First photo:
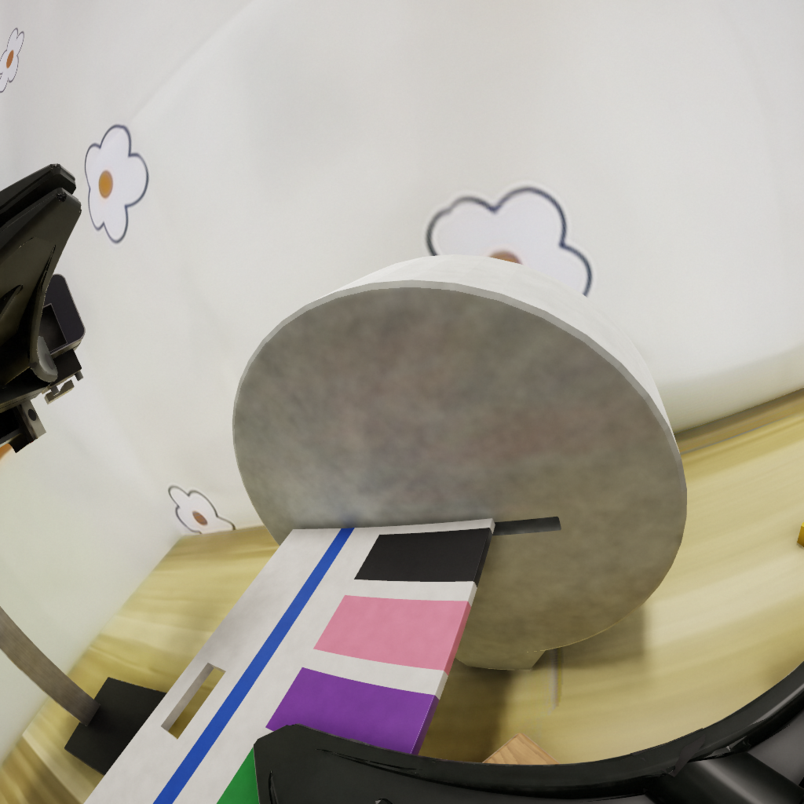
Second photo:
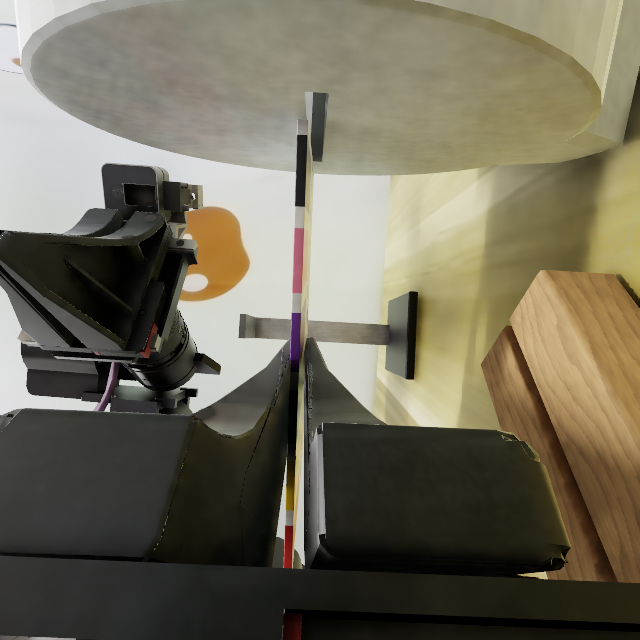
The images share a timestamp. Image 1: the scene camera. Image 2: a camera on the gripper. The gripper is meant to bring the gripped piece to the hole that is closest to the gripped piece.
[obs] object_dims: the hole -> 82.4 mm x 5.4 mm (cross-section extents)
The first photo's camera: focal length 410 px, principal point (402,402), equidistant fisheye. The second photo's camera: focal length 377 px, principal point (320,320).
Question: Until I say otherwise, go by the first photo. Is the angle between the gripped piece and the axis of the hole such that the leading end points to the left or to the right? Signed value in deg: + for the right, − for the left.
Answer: -1

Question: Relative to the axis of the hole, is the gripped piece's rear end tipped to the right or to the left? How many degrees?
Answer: right, 1°
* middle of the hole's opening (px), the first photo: (428,532)
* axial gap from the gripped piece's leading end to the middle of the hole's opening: 1.0 mm
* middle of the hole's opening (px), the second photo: (316,138)
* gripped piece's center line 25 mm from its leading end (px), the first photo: (345,587)

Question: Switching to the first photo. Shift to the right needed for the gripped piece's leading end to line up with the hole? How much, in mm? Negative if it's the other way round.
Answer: 14.8

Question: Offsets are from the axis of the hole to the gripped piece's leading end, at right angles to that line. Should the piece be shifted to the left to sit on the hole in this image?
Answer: No
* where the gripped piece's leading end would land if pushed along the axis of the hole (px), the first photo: (379,527)
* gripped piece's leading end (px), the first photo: (378,529)

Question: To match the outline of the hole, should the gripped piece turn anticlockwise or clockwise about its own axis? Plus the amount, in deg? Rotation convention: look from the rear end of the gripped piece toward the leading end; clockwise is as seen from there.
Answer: clockwise, 1°
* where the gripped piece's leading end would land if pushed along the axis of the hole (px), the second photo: (308,148)
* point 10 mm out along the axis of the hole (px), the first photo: (418,555)

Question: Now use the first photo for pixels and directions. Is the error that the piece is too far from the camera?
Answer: Yes

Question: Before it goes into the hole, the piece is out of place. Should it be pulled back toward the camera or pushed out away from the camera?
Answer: Pulled back
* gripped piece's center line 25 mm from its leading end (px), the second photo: (305,220)
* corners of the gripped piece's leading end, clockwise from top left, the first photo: (293,528), (491,517), (494,525), (297,534)
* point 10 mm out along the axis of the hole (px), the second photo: (314,170)
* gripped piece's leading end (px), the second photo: (308,151)
